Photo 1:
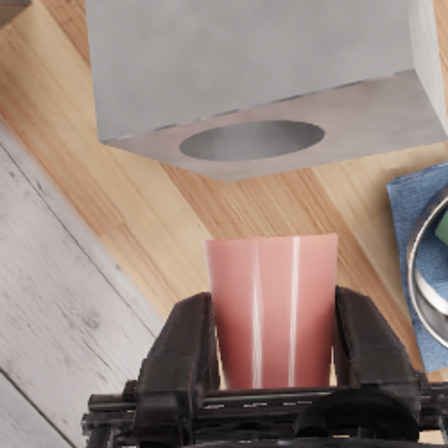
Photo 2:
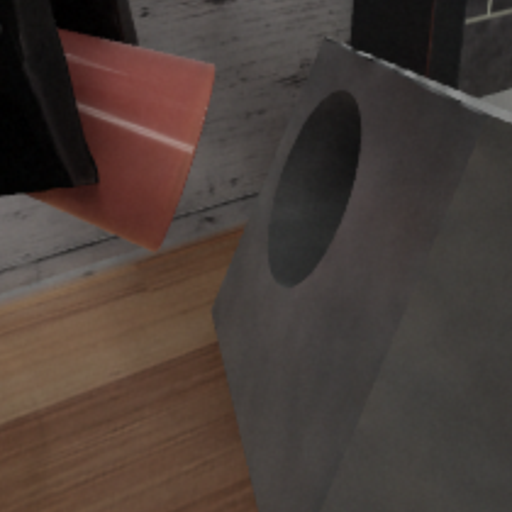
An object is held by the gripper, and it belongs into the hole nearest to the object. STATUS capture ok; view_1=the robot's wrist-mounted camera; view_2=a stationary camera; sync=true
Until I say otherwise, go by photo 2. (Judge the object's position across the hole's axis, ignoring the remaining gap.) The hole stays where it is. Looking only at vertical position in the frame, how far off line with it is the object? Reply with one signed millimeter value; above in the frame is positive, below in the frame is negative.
-4.0 mm
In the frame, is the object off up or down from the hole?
down
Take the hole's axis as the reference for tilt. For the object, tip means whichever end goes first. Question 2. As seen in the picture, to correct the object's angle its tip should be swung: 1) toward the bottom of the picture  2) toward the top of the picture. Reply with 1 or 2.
1
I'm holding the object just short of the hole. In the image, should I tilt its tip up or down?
Down
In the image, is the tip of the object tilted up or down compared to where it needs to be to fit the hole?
up
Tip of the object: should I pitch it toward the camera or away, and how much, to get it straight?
Away, 6°
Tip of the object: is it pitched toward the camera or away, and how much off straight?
Toward, 6°
